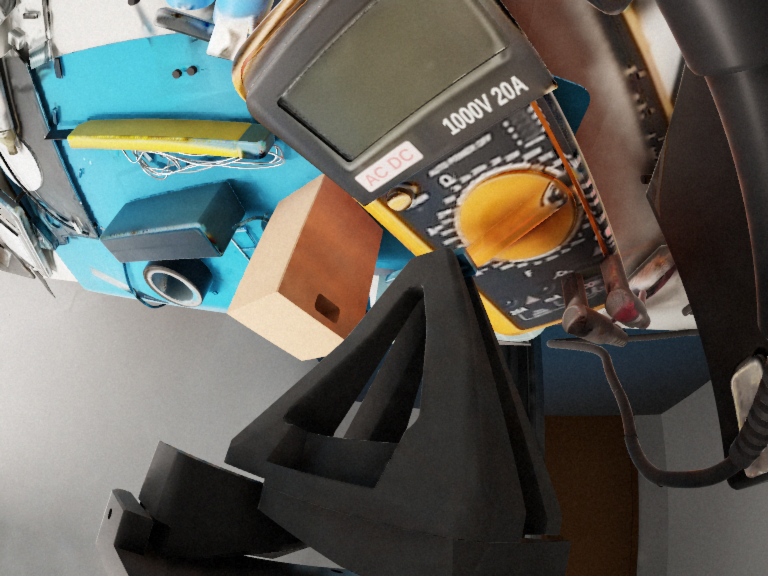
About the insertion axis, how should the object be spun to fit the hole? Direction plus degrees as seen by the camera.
CCW 10.3°
